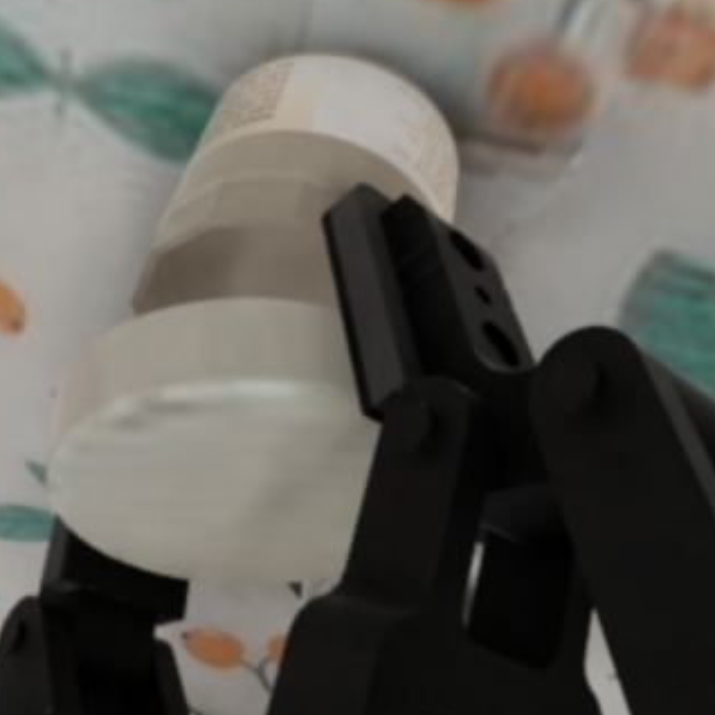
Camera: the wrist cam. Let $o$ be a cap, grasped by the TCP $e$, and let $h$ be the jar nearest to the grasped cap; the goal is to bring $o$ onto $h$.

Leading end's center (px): (250, 417)
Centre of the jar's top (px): (278, 335)
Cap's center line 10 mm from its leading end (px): (249, 481)
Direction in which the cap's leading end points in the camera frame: [0.00, -0.70, 0.71]
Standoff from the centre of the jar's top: 18.2 mm
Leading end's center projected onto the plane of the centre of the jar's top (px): (277, 327)

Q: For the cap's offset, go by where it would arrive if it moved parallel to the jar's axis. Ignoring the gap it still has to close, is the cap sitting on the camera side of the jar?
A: Yes

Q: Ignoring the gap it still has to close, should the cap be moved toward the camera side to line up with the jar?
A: No

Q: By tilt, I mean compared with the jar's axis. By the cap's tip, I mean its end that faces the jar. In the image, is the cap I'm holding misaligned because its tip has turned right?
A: No

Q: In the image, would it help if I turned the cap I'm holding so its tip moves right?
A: Yes

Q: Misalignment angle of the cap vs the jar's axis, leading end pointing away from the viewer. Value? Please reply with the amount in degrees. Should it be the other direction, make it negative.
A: -4

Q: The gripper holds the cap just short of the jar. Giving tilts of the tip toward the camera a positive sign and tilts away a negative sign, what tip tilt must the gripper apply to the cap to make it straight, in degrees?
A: -4°

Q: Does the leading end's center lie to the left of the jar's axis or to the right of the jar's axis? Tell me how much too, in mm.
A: 0.5 mm left
